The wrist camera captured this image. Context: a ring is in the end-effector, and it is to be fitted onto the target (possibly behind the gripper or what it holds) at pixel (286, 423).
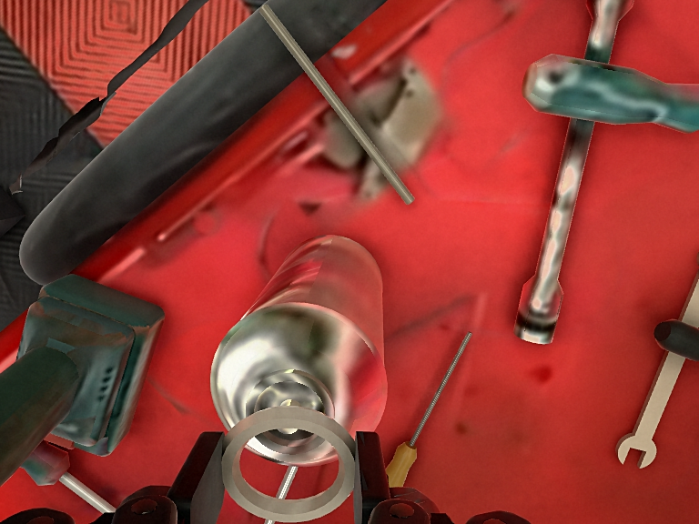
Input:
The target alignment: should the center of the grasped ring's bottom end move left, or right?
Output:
left

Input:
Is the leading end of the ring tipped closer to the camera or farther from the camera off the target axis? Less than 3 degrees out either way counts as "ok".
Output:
closer

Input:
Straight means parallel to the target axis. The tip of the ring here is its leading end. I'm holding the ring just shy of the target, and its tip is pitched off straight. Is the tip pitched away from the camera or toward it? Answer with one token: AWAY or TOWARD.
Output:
TOWARD
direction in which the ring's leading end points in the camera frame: [-0.02, -0.39, 0.92]

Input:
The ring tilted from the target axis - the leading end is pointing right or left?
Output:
left

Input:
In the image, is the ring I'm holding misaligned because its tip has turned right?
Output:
No

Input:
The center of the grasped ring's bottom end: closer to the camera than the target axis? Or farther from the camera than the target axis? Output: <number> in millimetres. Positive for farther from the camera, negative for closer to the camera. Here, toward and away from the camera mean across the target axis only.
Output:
0.1
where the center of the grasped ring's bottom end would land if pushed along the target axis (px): [298, 426]
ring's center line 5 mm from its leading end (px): [288, 471]
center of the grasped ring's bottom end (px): [290, 458]
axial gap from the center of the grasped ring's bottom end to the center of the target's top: 18.0 mm
